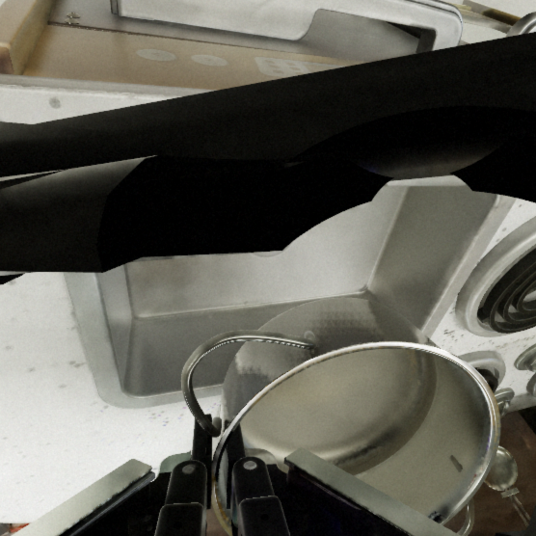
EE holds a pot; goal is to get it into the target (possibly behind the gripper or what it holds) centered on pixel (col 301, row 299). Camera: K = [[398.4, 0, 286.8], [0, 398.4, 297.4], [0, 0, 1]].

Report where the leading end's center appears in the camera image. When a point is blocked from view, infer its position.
[325, 385]
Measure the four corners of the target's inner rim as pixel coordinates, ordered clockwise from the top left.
[76, 187], [505, 184], [407, 352], [123, 400]
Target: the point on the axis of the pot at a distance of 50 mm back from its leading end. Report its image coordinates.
[352, 451]
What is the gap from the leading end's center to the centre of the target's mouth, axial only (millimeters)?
52.6 mm
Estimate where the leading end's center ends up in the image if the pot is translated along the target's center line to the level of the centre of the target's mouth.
[296, 318]
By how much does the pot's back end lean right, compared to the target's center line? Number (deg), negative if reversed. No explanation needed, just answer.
0.0
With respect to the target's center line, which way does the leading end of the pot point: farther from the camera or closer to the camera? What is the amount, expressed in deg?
Farther, 22.8 degrees
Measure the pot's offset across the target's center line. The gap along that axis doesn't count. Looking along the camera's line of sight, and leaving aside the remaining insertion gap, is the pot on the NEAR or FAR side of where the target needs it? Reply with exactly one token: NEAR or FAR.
FAR
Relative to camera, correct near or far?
Near
